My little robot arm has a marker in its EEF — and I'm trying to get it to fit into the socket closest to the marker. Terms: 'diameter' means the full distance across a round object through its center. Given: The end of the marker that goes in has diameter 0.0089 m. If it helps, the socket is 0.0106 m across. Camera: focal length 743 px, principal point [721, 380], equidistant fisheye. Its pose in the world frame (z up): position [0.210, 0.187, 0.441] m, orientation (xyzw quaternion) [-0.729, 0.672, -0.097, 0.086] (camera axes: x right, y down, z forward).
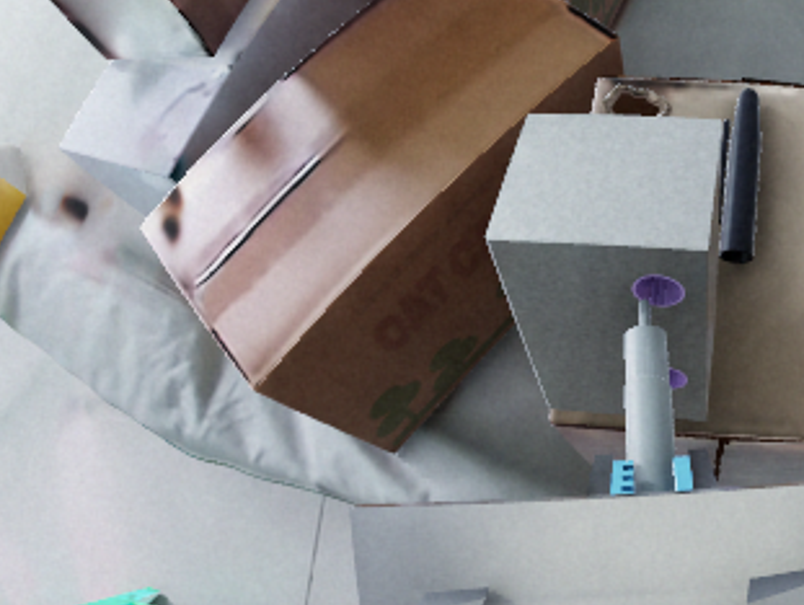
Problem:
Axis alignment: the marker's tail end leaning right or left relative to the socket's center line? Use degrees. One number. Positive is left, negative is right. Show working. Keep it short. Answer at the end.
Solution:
Leading end at [643, 300]
30 mm back along its center line: [649, 422]
If it were straight, that would be at [625, 421]
The difference has a component of 23.8 px right
At about 4.96 px/mm, that's 23.8 / 4.96 = 4.8 mm
Its tail end leans asin(4.8 / 30) = 9° that way, so its leading end points left
Answer: -9
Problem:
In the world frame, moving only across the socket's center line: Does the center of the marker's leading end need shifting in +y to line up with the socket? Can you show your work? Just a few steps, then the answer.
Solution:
Move right ≈ 2.9 mm, along [-0.03, -0.99, -0.12]
Move away from the camera ≈ 0.7 mm, along [-0.25, 0.12, -0.96]
y: 2.9 × -0.99 + 0.7 × 0.12 = -2.8 mm
Answer: No
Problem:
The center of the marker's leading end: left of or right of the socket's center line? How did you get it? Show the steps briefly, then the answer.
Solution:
Leading end at [643, 300], socket at [658, 291]
Gap along the axis ≈ 3.4 mm
Pushed straight in, it lands at [645, 287]
Its miss has a component of 12.9 px left
Scale that way ≈ 4.45 px/mm
Offset = 12.9 / 4.45 = 2.9 mm
Answer: Left
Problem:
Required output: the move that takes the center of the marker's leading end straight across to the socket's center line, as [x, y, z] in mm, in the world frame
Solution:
[-0.3, -2.8, -1.0]
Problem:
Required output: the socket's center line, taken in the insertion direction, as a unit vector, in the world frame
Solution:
[0.97, 0.00, -0.25]
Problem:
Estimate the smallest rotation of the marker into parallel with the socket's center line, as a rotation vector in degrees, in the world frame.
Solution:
[-2, 1, -9]
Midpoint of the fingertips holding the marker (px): [653, 491]
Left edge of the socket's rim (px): [634, 287]
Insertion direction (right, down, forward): [0.07, -0.87, 0.49]
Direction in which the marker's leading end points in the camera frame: [-0.09, -0.88, 0.47]
